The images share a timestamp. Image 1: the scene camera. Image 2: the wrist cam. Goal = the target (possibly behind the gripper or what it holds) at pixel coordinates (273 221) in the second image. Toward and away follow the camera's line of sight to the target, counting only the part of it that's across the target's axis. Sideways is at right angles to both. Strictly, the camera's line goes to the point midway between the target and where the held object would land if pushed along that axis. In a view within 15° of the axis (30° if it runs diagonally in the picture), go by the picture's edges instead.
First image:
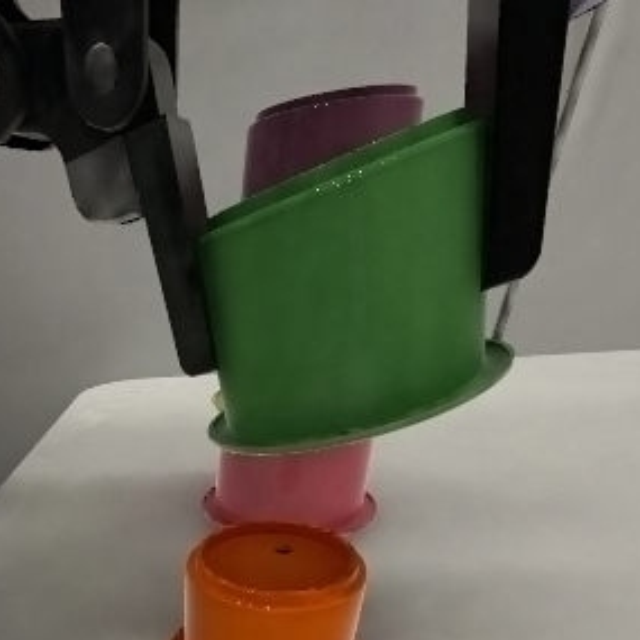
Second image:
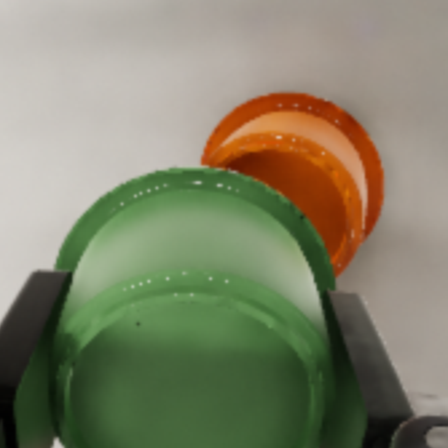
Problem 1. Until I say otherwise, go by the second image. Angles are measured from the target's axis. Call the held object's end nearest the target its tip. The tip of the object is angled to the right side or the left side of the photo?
It is angled to the left side.

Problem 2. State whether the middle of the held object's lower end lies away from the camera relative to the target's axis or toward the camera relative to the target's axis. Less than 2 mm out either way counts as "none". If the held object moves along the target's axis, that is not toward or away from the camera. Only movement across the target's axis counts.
away

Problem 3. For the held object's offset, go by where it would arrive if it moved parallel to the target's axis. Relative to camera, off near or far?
Far

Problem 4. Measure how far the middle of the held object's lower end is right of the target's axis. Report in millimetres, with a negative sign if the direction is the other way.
-7

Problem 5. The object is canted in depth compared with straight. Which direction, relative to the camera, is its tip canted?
Away from the camera

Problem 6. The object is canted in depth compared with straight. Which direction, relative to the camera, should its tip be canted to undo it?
Toward the camera

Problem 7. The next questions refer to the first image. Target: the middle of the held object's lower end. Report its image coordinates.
[343, 400]

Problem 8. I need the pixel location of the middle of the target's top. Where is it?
[274, 552]

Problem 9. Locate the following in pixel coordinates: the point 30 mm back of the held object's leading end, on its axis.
[328, 220]

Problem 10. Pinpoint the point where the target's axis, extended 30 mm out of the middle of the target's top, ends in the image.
[290, 417]

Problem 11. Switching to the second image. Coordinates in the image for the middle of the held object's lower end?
[193, 302]

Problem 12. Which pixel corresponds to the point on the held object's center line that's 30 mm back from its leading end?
[190, 389]

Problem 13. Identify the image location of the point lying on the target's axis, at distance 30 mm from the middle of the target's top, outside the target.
[248, 274]

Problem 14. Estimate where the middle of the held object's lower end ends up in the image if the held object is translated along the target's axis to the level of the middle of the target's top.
[228, 244]

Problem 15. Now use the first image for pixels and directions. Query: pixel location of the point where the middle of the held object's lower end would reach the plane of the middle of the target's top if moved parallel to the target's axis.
[319, 541]
